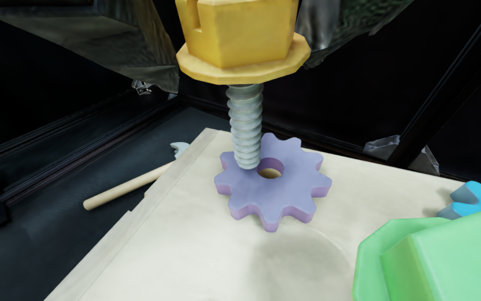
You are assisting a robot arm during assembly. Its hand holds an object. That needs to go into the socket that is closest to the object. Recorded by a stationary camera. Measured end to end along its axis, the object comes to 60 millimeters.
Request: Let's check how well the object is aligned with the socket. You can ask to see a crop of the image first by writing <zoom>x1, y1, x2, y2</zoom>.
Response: <zoom>190, 70, 320, 200</zoom>
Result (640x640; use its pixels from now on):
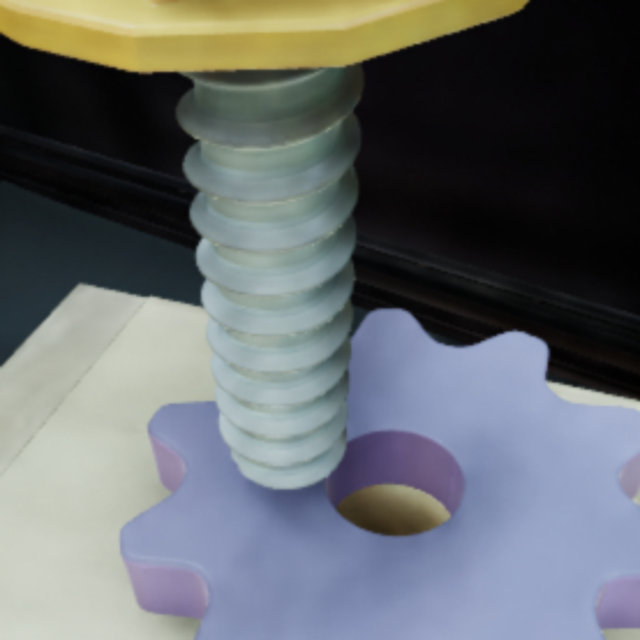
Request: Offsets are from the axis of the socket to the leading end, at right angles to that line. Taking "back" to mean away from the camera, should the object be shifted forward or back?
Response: forward
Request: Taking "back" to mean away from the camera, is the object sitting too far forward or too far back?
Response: too far back
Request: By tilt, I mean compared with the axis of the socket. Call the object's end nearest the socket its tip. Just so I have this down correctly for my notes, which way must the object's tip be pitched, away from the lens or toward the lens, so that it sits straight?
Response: Toward
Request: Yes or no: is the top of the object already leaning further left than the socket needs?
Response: no
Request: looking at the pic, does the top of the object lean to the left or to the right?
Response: right
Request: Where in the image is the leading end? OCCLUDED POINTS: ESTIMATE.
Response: (288, 446)
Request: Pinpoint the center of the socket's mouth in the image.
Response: (393, 478)
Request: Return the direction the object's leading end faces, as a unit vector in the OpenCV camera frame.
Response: [0.06, 0.65, 0.76]
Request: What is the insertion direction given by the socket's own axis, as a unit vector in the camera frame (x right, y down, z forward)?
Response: [0.09, 0.72, 0.69]
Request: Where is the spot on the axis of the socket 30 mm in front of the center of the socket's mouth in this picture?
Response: (405, 209)
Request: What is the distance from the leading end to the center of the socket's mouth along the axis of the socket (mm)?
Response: 4.0
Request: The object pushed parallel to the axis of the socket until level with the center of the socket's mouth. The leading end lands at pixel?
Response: (290, 473)
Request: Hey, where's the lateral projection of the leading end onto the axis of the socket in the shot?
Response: (395, 451)
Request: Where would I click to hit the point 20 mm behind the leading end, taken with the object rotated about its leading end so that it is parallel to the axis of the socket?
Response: (274, 275)
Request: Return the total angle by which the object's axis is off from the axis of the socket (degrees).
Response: 6
